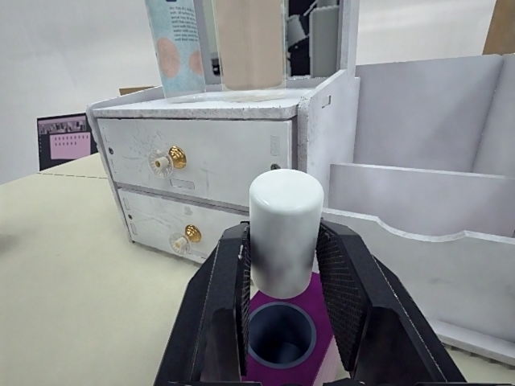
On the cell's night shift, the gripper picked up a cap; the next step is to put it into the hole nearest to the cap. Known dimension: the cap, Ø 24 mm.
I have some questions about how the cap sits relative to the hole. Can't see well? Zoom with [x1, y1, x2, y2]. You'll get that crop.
[140, 86, 440, 386]
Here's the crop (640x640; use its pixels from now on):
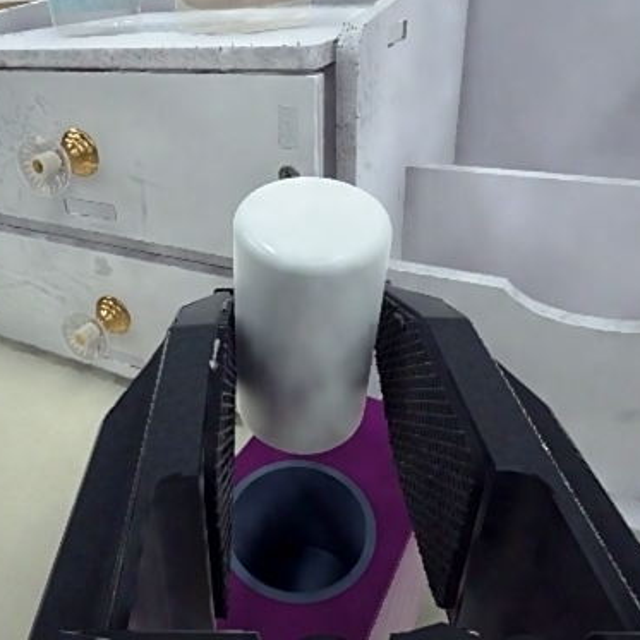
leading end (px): (299, 397)
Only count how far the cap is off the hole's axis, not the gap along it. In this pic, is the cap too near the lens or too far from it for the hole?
Too far
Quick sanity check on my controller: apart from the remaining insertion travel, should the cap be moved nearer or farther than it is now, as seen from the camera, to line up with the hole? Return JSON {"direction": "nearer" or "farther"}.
{"direction": "nearer"}
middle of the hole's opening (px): (296, 522)
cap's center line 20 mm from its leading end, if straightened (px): (296, 308)
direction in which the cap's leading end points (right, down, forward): [0.01, 0.81, 0.59]
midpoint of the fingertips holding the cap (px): (299, 294)
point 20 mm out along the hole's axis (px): (292, 442)
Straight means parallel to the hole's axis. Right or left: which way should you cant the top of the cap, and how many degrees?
Left, 4 degrees
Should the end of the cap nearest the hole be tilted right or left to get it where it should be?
right
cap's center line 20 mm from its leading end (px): (305, 322)
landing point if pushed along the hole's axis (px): (302, 469)
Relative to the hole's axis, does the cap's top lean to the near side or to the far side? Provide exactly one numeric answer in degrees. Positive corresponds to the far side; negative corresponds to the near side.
-11
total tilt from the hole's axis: 12°
